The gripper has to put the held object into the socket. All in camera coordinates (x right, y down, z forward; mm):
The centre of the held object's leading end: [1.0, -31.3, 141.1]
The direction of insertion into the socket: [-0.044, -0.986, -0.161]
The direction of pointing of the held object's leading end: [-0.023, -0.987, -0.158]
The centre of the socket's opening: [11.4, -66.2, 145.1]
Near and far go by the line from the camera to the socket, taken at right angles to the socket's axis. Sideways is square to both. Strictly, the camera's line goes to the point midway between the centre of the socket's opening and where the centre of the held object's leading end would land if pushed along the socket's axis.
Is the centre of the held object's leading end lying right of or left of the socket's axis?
Left
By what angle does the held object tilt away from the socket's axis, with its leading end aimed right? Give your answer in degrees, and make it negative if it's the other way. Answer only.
1
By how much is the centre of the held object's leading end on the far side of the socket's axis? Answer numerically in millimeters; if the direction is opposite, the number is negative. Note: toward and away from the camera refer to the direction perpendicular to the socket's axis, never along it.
-10.2
